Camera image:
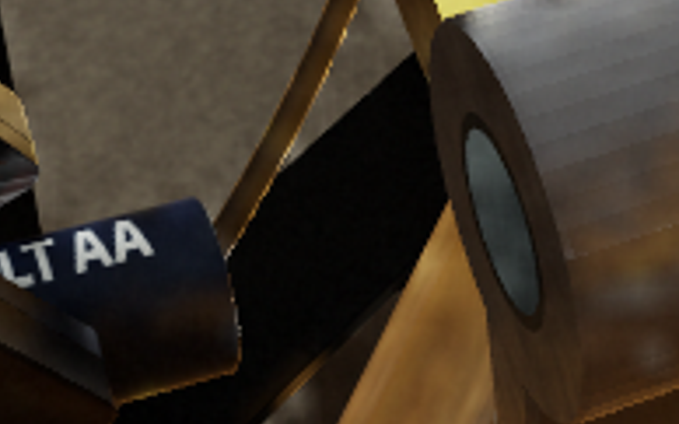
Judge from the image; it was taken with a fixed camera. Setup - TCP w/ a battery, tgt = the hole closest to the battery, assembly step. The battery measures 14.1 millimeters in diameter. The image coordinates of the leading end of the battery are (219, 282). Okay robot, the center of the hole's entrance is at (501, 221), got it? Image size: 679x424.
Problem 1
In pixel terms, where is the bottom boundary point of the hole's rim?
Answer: (530, 315)
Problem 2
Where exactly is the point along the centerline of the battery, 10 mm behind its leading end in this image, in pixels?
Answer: (93, 315)
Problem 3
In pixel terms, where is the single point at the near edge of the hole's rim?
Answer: (523, 215)
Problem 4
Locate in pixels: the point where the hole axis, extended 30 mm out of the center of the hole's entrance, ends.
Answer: (133, 341)
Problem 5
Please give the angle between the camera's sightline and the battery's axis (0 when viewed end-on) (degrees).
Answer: 81.3
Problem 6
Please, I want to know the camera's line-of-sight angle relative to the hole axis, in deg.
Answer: 76.8
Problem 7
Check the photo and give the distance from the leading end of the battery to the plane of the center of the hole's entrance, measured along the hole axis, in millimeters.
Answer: 22.0
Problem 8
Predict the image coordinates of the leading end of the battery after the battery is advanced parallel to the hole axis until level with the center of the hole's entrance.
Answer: (479, 198)
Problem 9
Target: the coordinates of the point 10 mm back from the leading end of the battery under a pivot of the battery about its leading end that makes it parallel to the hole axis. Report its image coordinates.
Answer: (95, 321)
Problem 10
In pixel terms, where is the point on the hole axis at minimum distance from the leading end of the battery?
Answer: (234, 308)
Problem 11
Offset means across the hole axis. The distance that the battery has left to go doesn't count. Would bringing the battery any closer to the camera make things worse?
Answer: No
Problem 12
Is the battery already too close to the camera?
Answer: No
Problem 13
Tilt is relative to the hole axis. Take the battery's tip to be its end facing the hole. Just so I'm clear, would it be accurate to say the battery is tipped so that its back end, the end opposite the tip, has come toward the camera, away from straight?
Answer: Yes
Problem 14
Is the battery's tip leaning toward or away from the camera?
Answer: It's leaning away from the camera.
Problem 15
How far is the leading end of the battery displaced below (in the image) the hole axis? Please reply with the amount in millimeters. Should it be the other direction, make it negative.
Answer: -2.3
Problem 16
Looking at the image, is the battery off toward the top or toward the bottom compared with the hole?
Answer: It's off toward the top of the image.
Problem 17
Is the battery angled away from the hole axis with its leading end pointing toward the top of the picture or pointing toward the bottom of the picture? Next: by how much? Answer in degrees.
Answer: 2.9 degrees down
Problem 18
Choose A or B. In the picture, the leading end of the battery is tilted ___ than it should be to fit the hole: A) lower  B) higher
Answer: A
